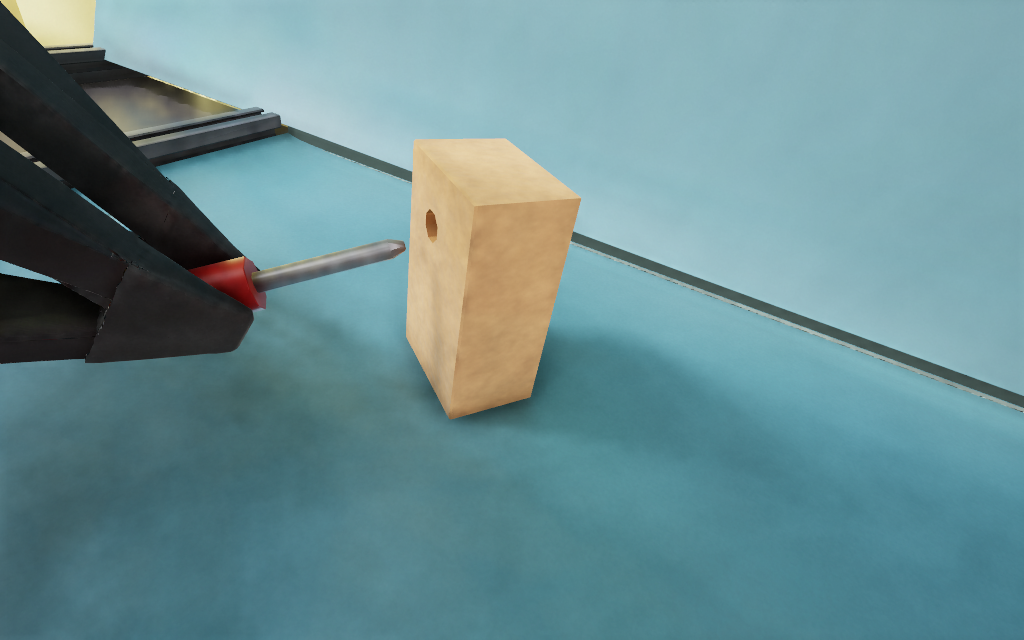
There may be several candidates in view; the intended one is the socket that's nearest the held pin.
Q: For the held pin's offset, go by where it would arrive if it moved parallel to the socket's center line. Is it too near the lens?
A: No

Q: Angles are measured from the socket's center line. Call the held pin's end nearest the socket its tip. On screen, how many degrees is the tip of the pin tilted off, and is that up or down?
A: 8°, up

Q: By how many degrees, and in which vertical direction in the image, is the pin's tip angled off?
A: 8° up

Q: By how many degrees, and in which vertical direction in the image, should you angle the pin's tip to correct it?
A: 8° down

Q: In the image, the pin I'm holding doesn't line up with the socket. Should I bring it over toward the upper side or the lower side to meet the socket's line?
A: upper

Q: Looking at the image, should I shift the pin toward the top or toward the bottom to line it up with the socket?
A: Shift it toward the top of the image.

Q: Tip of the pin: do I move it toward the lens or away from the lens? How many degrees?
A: Away from the lens, 15°
